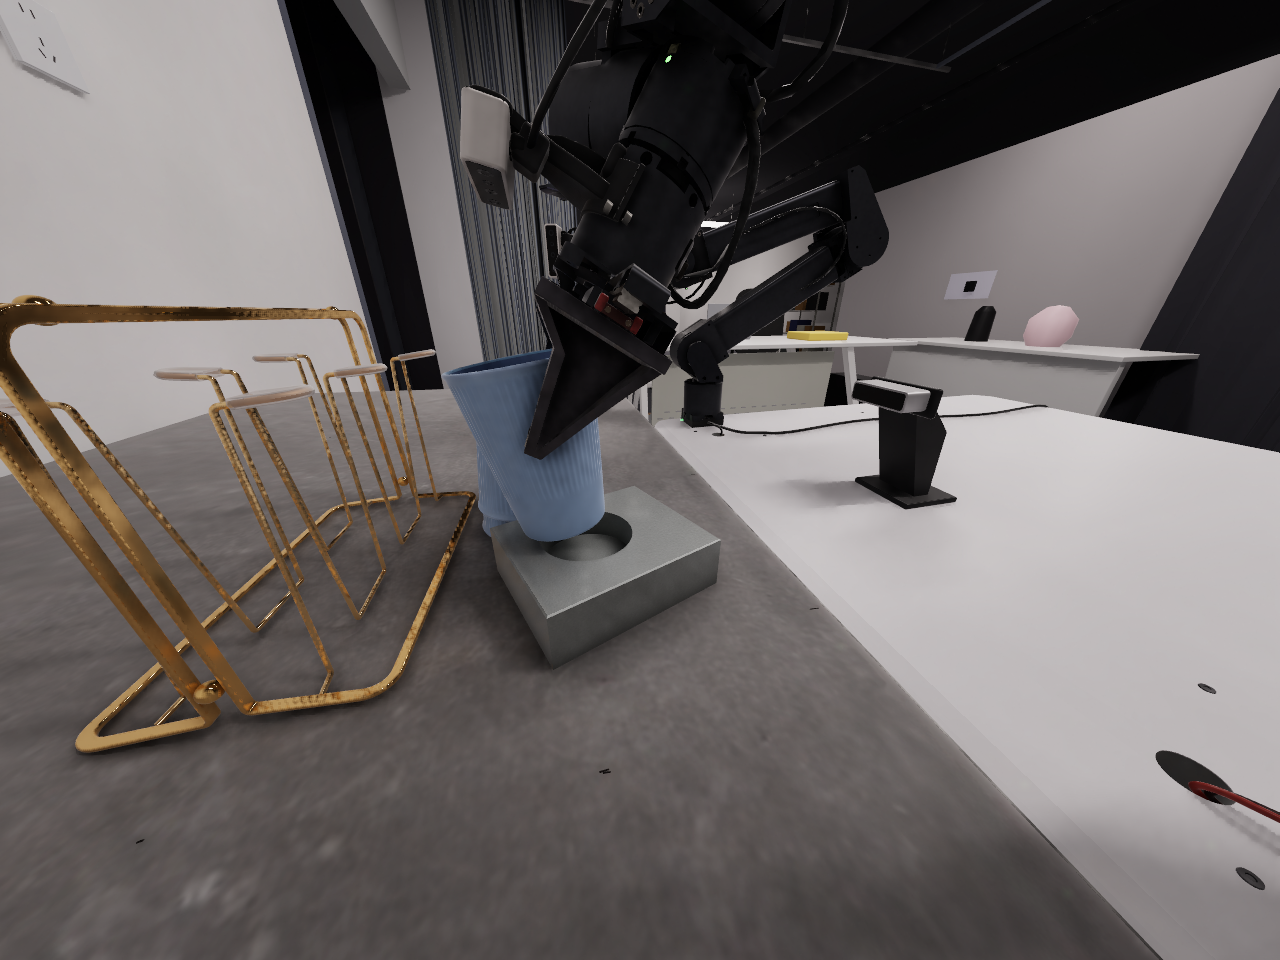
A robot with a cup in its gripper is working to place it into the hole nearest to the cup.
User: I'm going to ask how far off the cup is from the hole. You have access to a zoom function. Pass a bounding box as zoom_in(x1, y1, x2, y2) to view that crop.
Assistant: zoom_in(370, 250, 740, 620)
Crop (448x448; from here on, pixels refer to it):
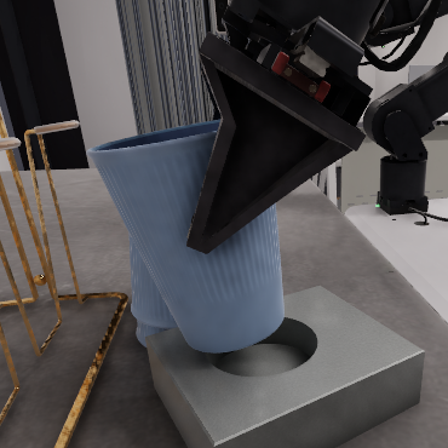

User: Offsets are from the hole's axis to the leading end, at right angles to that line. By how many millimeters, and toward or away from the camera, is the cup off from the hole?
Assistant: 8.8 mm away from the camera.

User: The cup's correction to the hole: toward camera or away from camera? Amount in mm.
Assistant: Toward camera, 8.8 mm.

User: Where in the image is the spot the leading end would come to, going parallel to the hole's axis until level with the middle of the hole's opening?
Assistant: x=237, y=337

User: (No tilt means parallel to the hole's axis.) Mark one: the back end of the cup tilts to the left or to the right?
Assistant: left

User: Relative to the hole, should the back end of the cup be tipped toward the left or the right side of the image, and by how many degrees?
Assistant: Toward the right side, 9.6 degrees

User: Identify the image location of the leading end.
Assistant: x=236, y=325

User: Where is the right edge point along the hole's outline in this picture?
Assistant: x=316, y=337

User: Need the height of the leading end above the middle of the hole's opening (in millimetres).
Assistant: 7.9 mm

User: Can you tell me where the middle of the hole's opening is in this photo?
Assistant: x=262, y=342

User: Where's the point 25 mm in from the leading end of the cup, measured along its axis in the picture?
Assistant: x=224, y=286

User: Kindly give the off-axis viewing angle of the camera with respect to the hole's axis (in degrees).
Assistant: 57.8°
